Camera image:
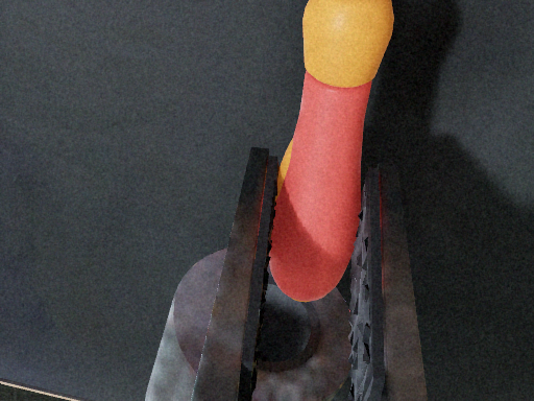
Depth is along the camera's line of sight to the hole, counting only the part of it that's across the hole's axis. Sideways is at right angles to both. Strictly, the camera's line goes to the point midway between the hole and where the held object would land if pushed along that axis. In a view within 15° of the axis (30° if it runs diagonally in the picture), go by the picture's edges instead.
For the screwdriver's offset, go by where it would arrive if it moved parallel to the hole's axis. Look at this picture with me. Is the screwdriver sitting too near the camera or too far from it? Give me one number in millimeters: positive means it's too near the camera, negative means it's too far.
-4.2 mm
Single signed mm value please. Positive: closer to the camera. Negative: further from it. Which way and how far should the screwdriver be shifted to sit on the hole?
4.2
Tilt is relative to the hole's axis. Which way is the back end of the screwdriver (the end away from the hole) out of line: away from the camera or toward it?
Away from the camera
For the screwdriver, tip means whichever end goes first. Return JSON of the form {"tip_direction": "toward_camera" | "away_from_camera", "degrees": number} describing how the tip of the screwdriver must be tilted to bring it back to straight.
{"tip_direction": "away_from_camera", "degrees": 3.9}
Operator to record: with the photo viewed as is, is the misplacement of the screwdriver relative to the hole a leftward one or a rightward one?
Rightward
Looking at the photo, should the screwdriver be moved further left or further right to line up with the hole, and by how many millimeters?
Further left, 4.6 mm
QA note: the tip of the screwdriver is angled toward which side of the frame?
Right
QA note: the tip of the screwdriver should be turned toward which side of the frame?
Left
